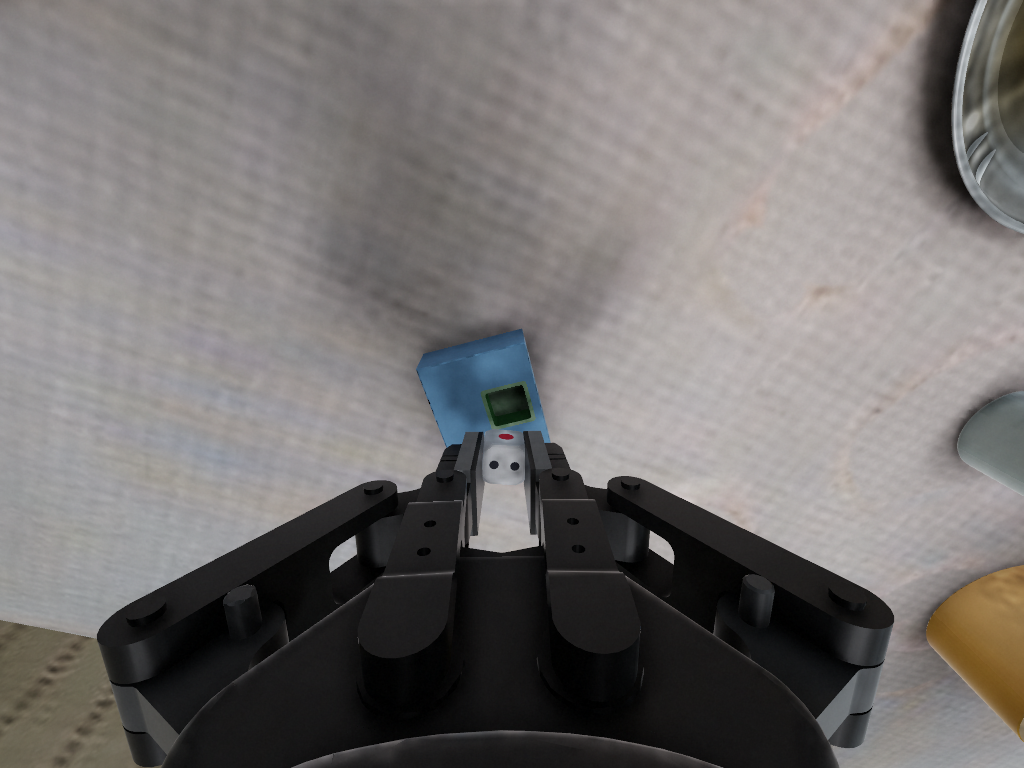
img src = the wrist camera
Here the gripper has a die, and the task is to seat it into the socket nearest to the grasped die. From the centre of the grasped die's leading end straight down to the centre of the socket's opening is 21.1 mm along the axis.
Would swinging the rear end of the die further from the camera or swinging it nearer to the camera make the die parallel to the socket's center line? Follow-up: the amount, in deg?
10° further
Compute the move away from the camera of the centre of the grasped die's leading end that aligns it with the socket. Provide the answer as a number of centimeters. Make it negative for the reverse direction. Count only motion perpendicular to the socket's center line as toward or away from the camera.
-0.8
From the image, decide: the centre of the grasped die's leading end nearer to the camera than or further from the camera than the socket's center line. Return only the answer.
further
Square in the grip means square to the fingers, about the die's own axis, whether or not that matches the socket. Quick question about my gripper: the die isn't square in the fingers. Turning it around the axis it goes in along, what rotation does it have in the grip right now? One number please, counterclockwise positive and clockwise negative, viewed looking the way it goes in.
-6°
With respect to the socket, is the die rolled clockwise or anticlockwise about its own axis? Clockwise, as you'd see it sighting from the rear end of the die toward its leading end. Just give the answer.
clockwise
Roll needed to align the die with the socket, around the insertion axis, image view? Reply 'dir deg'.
ccw 20
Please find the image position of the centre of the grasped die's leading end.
(503, 448)
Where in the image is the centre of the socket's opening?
(508, 406)
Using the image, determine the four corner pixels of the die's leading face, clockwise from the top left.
(485, 427), (526, 430), (521, 468), (481, 465)
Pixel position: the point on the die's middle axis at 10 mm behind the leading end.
(504, 459)
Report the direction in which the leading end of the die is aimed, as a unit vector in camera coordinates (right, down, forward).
[-0.03, -0.26, 0.96]
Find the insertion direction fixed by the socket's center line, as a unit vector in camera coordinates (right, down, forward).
[-0.03, -0.42, 0.91]
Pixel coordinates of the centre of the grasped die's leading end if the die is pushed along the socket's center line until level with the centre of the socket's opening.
(503, 421)
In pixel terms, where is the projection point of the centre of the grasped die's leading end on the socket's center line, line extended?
(509, 431)
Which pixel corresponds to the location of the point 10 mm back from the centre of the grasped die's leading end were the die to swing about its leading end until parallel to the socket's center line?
(504, 463)
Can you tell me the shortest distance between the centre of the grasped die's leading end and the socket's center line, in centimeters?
0.8
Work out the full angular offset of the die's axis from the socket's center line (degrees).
10
